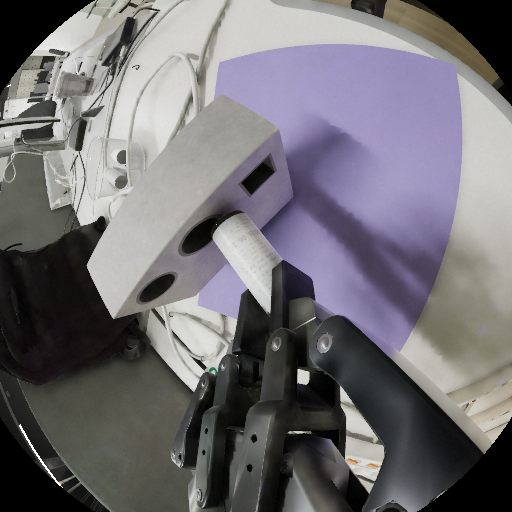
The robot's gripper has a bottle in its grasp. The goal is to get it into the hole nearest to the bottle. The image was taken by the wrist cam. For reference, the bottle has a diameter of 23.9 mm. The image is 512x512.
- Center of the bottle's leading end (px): (226, 223)
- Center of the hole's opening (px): (202, 236)
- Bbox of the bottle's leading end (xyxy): [209, 208, 243, 236]
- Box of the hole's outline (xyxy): [181, 217, 221, 253]
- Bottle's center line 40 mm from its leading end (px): (269, 278)
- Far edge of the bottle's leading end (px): (231, 229)
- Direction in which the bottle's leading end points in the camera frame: [-0.59, -0.77, 0.22]
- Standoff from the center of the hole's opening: 3.1 mm
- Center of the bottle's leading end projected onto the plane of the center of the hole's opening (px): (223, 219)

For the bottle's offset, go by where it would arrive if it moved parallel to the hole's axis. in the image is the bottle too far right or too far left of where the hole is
too far right

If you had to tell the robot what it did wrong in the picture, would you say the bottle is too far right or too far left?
I'd say it's too far right.

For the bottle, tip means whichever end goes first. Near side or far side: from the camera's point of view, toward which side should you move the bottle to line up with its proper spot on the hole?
Near side

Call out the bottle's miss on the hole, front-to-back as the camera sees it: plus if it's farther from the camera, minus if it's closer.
+2.9 mm

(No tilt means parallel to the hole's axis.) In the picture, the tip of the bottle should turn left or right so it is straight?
left

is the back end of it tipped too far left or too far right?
left
